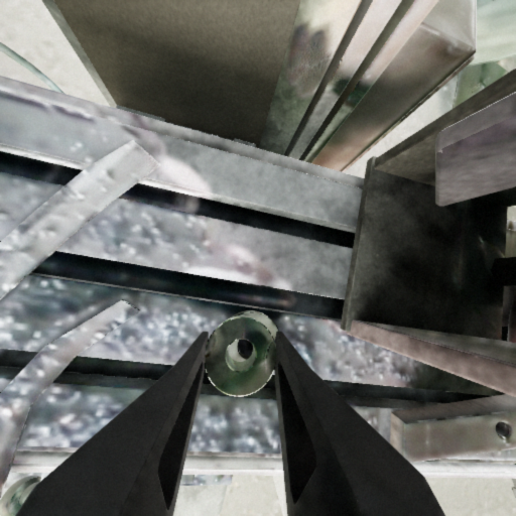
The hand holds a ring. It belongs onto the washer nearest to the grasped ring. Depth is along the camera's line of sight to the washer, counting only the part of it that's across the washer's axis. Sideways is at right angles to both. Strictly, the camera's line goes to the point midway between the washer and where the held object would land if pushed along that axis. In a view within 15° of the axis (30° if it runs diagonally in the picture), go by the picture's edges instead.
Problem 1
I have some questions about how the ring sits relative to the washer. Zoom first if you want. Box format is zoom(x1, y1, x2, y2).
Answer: zoom(180, 260, 310, 390)
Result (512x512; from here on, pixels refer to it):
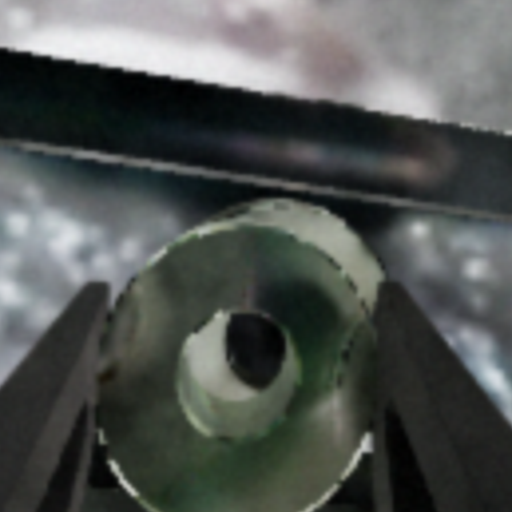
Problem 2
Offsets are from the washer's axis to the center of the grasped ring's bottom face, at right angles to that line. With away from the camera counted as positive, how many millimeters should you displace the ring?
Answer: 5 mm
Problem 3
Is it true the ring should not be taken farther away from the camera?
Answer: No
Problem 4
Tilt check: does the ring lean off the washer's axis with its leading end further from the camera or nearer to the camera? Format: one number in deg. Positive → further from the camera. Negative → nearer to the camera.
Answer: +10
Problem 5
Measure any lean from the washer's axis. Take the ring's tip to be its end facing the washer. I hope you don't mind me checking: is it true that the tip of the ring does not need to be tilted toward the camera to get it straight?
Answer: No
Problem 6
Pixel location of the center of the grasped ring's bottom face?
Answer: (237, 346)
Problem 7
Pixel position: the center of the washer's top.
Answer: (276, 337)
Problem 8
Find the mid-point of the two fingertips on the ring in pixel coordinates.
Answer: (242, 310)
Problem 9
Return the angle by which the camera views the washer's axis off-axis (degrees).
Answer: 20 degrees
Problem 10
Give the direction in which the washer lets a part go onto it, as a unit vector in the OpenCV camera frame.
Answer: [-0.18, 0.10, 0.98]
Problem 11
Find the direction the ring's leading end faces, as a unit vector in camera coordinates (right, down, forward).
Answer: [-0.10, 0.25, 0.96]
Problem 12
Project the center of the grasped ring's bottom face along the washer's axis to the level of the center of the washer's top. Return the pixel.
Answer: (232, 329)
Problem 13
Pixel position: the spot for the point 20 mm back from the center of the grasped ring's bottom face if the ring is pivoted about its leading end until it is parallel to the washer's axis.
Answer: (250, 395)
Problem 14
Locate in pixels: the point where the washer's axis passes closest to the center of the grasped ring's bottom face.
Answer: (283, 355)
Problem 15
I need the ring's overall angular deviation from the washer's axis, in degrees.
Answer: 10 degrees
